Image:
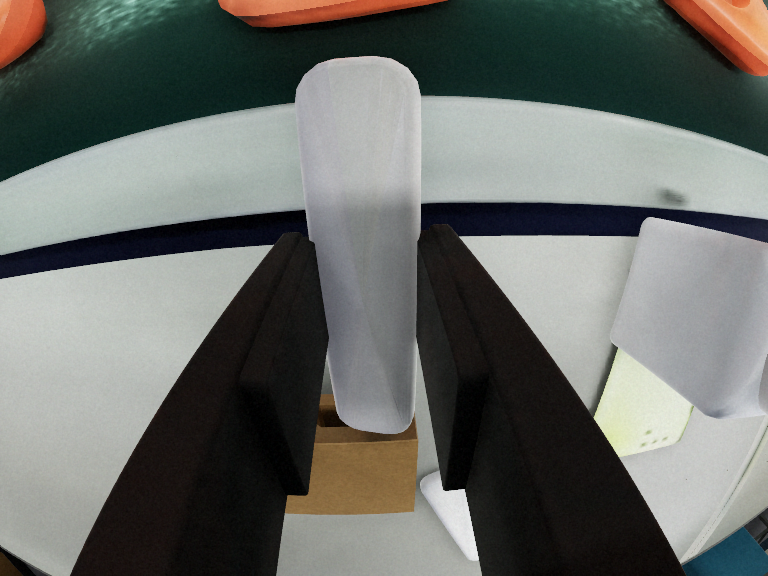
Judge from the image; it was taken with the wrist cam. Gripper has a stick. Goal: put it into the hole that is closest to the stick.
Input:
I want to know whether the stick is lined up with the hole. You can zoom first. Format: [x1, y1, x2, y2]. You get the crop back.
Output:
[170, 100, 590, 520]
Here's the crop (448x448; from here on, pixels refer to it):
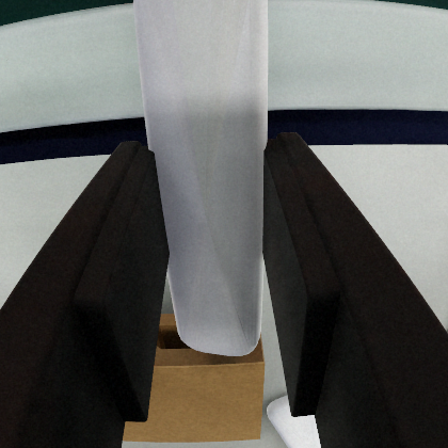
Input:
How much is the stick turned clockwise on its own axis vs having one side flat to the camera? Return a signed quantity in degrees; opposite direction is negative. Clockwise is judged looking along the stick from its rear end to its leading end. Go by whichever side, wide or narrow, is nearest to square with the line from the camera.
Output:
15
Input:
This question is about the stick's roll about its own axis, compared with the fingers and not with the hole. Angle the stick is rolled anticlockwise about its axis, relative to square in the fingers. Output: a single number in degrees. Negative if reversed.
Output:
-13
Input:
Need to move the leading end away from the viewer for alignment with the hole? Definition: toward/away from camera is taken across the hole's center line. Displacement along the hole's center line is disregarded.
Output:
yes
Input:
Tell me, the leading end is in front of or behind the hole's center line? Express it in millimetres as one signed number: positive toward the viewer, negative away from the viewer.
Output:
10.5
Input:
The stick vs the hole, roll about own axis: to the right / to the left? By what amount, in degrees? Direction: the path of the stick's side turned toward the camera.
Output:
13° left
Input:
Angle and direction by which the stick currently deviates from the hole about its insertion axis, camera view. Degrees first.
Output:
13° clockwise
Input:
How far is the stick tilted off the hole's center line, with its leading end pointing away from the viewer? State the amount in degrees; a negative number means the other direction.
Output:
1
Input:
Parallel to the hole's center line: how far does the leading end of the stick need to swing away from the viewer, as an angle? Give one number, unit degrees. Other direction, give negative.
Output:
-1
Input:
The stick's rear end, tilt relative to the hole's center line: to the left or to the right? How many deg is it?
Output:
0°
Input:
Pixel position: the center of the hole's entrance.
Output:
(193, 336)
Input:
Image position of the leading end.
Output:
(219, 347)
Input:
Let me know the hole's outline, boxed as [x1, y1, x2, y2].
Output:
[155, 323, 232, 348]
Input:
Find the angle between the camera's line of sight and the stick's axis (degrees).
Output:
37
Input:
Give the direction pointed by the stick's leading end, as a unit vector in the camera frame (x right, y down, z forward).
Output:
[0.03, 0.85, 0.53]
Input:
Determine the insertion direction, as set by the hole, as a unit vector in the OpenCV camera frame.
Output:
[0.04, 0.86, 0.51]
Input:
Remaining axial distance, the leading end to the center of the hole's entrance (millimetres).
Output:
6.6 mm
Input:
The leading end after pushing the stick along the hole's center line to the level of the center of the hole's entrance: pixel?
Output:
(221, 362)
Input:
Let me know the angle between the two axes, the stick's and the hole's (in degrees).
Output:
1
